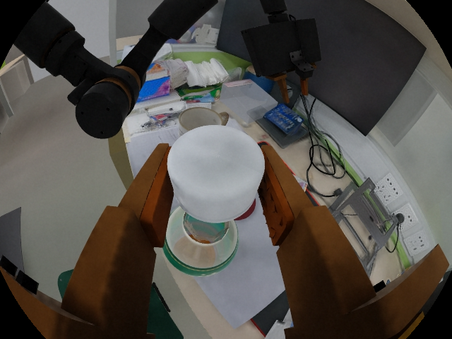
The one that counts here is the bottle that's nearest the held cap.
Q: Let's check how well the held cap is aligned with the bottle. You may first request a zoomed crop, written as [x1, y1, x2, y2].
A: [150, 130, 290, 270]
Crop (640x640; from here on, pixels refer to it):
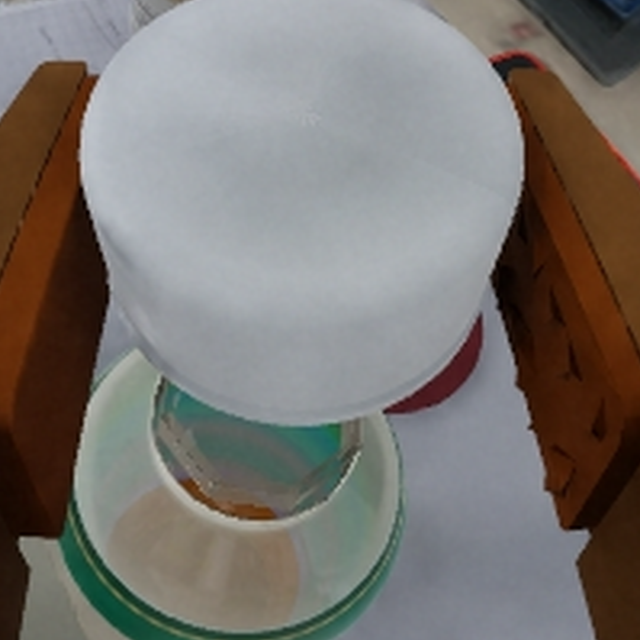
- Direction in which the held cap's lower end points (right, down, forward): [-0.07, 0.59, 0.80]
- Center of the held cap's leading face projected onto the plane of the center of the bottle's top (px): (251, 387)
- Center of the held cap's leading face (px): (298, 245)
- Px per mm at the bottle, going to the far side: 8.0
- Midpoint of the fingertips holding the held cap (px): (297, 136)
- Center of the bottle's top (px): (266, 393)
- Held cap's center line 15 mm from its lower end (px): (303, 122)
